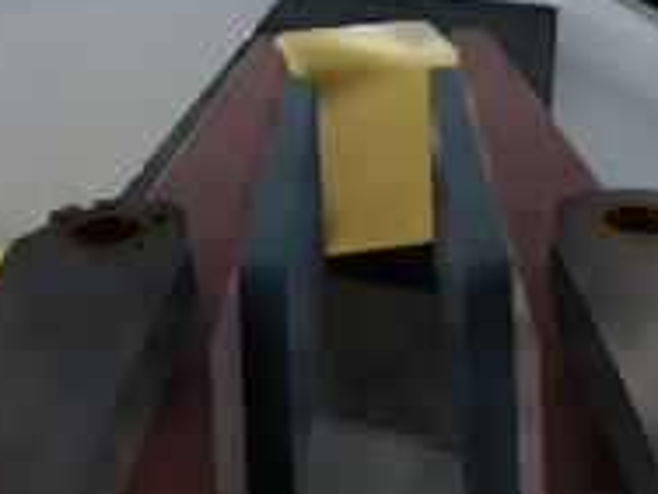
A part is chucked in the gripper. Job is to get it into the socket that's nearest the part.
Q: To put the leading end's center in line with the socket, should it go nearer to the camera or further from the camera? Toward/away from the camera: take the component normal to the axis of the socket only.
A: Further
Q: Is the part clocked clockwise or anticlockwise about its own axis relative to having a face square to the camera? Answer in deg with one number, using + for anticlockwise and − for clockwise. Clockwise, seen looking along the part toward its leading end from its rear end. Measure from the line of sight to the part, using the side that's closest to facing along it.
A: 16
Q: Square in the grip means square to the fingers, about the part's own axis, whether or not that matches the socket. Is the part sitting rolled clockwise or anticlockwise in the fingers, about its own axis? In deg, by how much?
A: Anticlockwise, 16°
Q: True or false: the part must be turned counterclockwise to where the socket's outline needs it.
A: False
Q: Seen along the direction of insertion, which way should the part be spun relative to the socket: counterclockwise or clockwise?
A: It should be spun clockwise.
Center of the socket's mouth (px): (370, 239)
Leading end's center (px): (369, 220)
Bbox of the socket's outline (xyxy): [258, 189, 473, 296]
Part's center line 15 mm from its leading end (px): (368, 85)
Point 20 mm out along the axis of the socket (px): (374, 76)
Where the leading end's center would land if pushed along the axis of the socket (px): (367, 293)
